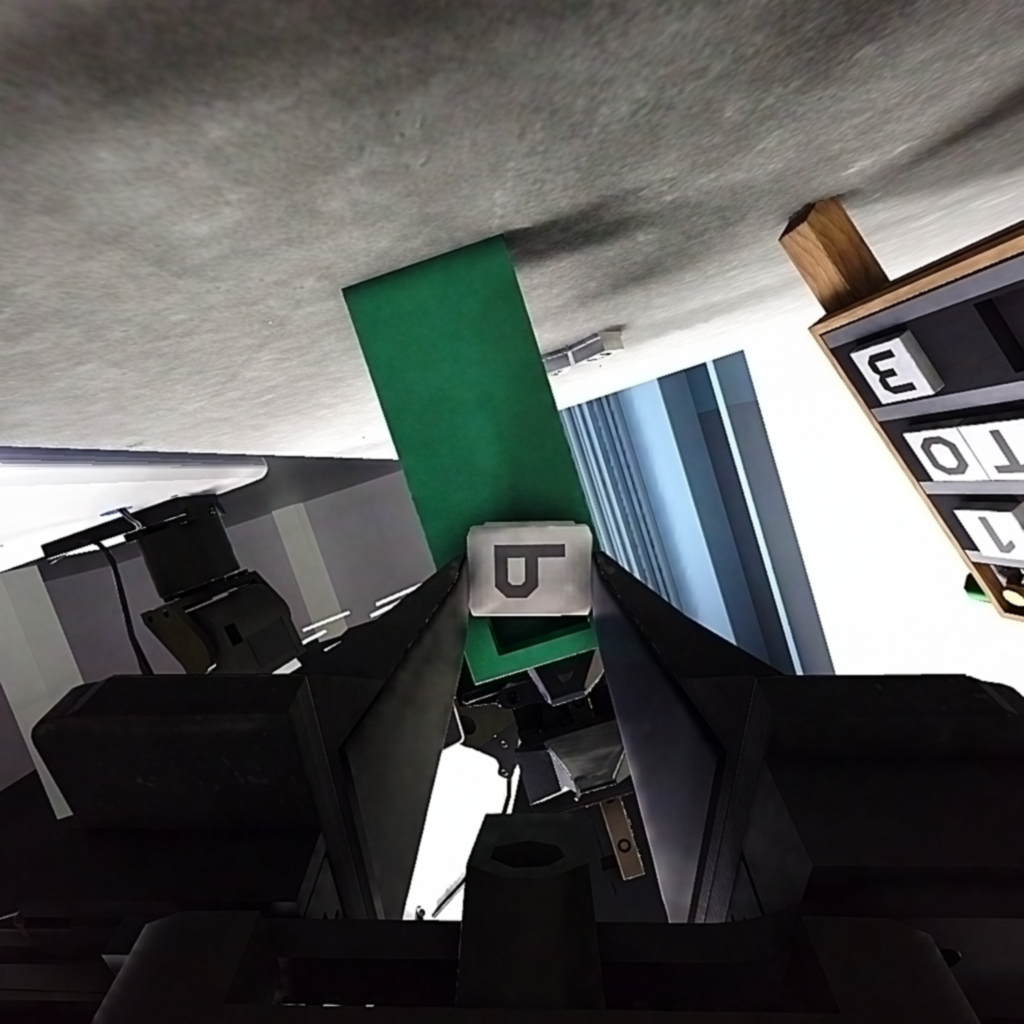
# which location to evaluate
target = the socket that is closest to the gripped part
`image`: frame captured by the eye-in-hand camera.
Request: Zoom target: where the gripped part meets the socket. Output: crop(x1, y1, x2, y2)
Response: crop(410, 330, 790, 710)
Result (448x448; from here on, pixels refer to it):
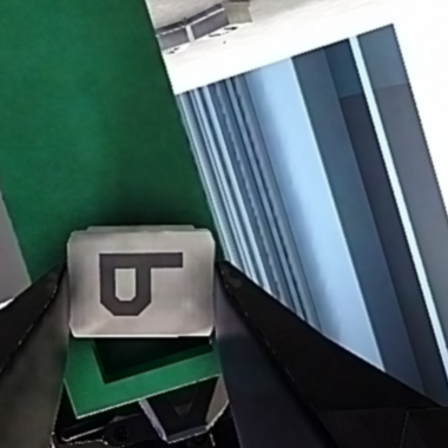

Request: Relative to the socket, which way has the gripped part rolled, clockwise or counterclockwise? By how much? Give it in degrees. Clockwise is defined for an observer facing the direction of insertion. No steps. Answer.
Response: 16.9° clockwise

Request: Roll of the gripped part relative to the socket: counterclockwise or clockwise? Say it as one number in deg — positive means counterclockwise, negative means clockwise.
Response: -16.9

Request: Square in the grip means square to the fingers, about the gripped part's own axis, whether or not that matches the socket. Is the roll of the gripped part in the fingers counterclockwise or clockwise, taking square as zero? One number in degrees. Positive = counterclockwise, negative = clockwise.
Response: -0.2

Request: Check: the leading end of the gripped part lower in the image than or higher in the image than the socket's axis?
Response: higher

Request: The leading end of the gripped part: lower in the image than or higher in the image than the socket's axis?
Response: higher

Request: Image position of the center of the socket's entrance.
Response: (142, 316)

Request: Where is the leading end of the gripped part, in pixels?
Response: (141, 274)

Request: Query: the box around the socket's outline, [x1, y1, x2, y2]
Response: [70, 247, 213, 384]

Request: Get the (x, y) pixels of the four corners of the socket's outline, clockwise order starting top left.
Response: (70, 282), (180, 247), (213, 351), (104, 384)

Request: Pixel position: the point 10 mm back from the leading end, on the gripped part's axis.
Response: (141, 283)

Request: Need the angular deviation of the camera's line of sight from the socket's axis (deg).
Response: 14.1

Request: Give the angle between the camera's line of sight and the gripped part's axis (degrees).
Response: 10.4

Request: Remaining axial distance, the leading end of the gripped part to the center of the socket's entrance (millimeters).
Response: Unclear from nearly end-on: probably 0 to 13 mm. A look from the side would settle it.

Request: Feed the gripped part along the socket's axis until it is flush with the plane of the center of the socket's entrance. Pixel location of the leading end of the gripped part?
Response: (141, 271)
